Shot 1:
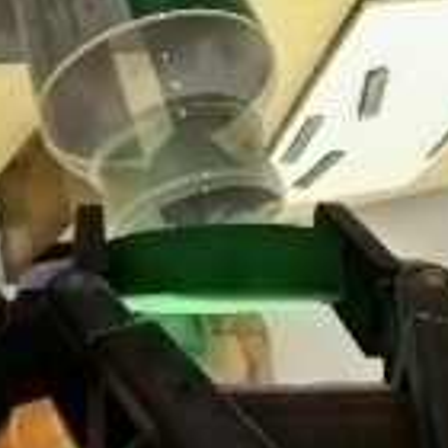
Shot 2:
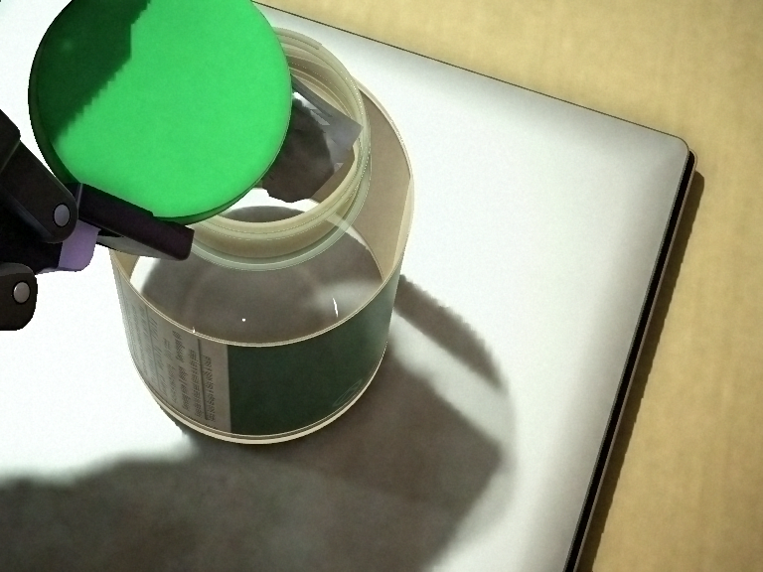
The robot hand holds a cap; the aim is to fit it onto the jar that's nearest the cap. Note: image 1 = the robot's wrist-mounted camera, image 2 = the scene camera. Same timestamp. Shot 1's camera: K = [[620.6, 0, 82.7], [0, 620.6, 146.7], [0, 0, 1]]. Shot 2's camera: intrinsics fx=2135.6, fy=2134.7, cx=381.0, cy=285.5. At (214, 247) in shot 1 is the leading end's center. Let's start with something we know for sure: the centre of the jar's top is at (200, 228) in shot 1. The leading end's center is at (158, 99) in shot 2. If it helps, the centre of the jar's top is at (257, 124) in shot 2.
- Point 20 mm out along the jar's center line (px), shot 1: (222, 293)
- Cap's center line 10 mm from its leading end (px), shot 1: (218, 288)
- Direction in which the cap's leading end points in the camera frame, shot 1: [-0.01, -0.95, 0.32]
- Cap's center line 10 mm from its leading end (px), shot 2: (164, 93)
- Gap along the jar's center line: 14.7 mm
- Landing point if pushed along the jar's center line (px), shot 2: (160, 123)
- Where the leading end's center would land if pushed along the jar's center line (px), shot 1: (197, 196)
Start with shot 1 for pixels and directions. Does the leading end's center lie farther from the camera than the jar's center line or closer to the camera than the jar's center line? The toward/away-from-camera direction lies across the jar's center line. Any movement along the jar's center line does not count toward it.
Closer
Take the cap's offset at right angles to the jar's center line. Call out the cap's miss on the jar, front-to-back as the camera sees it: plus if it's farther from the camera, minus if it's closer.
-22.8 mm
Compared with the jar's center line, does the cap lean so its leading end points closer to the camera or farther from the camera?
Closer
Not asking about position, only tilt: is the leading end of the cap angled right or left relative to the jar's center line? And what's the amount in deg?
Right, 14°
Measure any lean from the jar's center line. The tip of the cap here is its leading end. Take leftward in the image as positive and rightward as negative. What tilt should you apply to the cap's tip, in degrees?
14°
